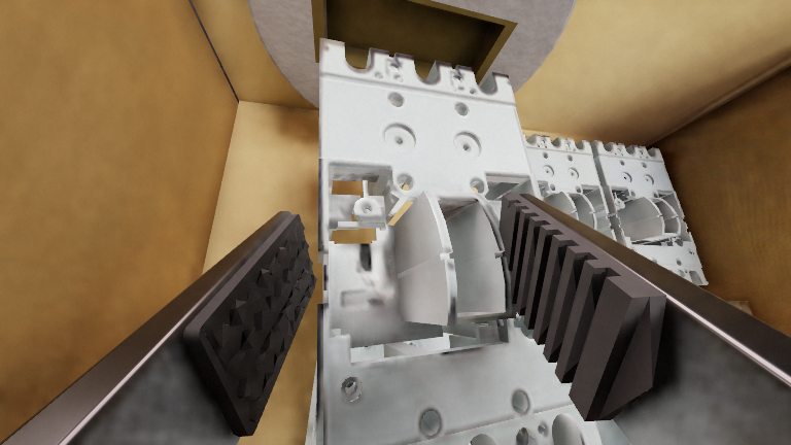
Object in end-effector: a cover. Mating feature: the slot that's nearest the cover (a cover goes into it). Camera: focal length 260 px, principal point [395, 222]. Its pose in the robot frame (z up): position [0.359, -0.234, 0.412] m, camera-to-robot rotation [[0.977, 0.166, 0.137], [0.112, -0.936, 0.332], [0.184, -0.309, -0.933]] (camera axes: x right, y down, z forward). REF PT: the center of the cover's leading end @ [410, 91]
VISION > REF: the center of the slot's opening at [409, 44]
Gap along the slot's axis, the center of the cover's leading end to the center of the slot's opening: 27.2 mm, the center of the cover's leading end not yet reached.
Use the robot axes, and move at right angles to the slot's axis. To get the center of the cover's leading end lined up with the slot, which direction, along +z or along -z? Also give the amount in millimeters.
+z, 1 mm
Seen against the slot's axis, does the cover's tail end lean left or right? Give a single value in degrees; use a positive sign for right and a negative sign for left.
5
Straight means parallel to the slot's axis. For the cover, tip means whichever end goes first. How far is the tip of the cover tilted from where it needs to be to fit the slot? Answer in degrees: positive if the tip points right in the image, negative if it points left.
-5°
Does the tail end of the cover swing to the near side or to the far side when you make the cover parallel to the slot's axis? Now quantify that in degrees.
near side, 1°
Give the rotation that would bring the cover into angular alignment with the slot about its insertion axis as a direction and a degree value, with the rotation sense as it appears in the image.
anticlockwise 3 deg
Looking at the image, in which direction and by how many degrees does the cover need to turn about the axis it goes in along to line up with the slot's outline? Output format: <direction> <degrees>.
counterclockwise 3
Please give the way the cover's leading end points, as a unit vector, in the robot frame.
[-0.20, 0.98, 0.00]
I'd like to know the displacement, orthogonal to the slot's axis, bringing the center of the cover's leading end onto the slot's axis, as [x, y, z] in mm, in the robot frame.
[0.0, 0.0, 0.7]
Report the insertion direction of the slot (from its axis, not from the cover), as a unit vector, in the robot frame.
[-0.11, 0.99, 0.00]
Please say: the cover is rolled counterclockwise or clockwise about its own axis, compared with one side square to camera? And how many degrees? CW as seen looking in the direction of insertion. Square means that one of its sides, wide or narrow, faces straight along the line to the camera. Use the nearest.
clockwise, 24°
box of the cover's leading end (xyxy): [319, 37, 508, 126]
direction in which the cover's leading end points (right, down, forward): [-0.08, -0.95, 0.30]
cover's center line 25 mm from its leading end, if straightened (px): [411, 141]
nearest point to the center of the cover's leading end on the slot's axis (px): [410, 90]
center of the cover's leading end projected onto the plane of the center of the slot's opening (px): [409, 45]
